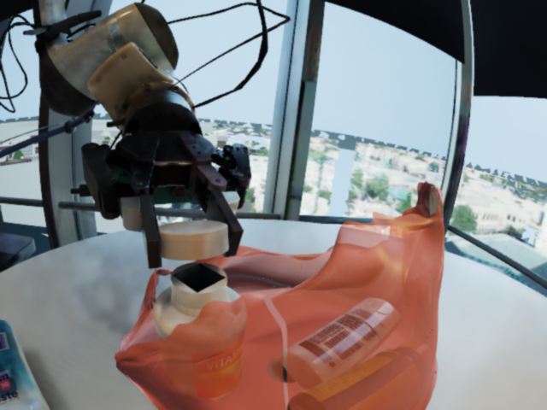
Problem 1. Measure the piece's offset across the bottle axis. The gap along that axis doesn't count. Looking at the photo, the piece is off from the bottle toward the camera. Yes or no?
No

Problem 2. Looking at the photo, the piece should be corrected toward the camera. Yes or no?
Yes

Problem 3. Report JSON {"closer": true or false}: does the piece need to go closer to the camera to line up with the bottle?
{"closer": true}

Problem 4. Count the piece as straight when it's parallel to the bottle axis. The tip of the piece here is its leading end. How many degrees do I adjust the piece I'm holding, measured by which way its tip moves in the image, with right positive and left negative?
-5°

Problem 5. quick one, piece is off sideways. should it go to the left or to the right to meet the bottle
to the right

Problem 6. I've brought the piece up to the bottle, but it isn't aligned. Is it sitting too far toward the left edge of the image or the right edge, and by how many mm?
The left edge, 3.1 mm

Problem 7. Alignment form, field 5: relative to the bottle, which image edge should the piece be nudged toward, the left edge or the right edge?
Right edge

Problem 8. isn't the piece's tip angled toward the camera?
yes

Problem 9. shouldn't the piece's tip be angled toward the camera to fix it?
no
